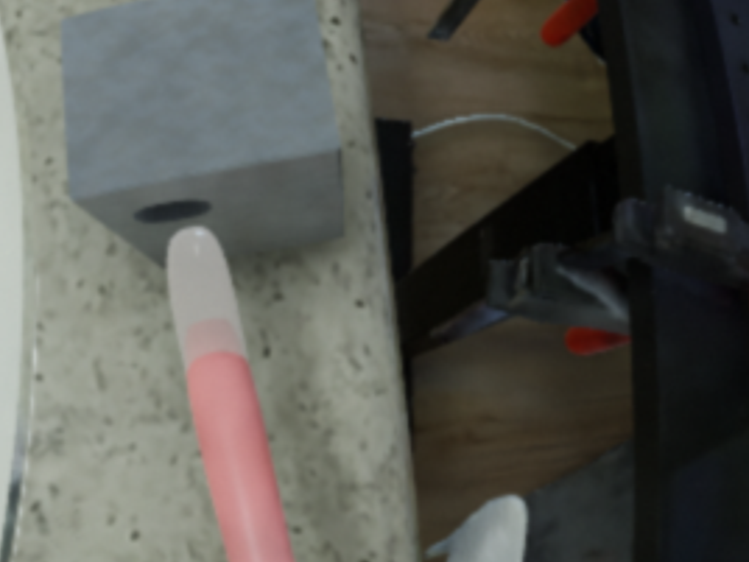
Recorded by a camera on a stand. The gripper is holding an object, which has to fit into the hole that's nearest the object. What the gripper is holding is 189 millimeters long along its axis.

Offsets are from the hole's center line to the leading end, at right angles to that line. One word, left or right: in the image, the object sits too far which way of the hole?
right
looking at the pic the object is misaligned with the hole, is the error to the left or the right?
to the right
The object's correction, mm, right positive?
-2.9 mm
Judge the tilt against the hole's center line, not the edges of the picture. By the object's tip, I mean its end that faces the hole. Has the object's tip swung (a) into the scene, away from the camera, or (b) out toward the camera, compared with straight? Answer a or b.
a
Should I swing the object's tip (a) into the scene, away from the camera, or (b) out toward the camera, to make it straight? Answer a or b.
b
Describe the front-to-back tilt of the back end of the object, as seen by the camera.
Leaning toward the camera
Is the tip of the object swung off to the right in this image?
No.
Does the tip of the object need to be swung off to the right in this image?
Yes.
